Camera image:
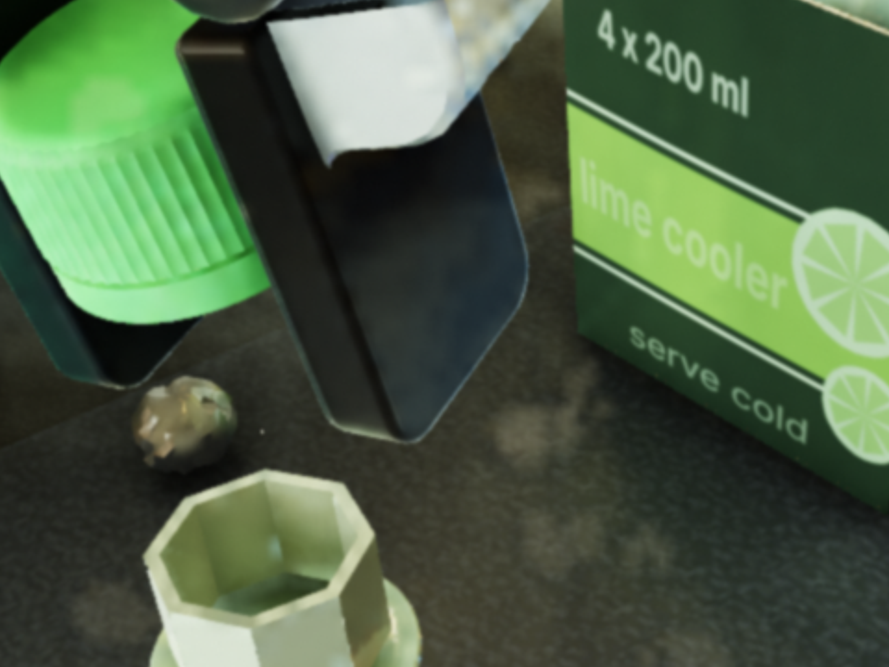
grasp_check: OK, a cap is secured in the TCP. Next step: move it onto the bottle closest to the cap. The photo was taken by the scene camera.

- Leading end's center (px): [213, 214]
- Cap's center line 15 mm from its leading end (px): [136, 51]
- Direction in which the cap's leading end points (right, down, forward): [0.31, 0.69, 0.65]
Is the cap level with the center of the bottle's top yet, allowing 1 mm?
No
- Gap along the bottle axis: 33.8 mm
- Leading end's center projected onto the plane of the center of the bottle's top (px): [281, 530]
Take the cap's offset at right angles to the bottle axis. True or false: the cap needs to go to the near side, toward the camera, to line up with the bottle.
True
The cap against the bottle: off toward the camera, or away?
away
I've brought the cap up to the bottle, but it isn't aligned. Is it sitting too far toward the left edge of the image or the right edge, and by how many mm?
The right edge, 2.4 mm
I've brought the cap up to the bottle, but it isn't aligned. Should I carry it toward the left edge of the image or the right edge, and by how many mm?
The left edge, 2.4 mm
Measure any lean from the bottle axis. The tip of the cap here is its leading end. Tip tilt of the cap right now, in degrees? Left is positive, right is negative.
-12°
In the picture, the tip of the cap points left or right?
right
